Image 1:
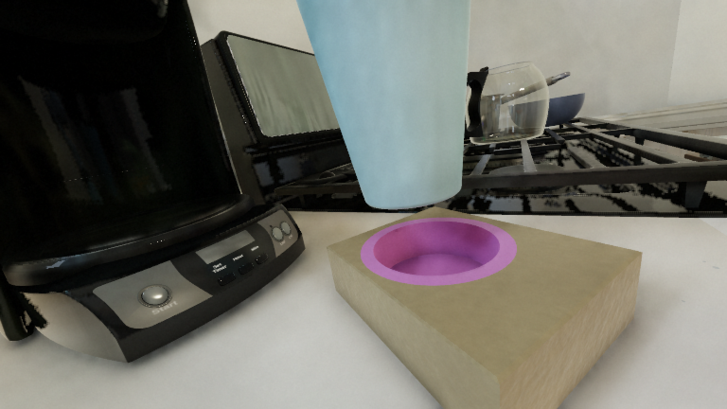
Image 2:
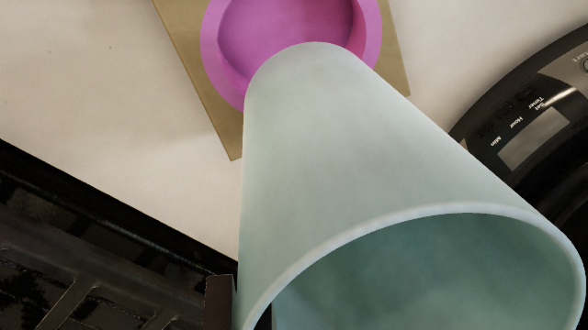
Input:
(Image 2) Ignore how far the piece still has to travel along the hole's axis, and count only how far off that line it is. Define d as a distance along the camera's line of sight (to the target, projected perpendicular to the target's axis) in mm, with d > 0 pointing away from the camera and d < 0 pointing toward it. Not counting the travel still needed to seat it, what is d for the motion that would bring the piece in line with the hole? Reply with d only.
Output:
-16.0
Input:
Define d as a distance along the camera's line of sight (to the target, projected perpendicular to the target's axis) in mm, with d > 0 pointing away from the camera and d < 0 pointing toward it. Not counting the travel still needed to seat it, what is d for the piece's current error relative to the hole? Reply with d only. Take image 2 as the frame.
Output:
16.0
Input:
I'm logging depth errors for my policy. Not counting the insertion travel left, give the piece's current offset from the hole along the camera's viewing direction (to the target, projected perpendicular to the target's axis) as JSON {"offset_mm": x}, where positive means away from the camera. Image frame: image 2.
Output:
{"offset_mm": 16.0}
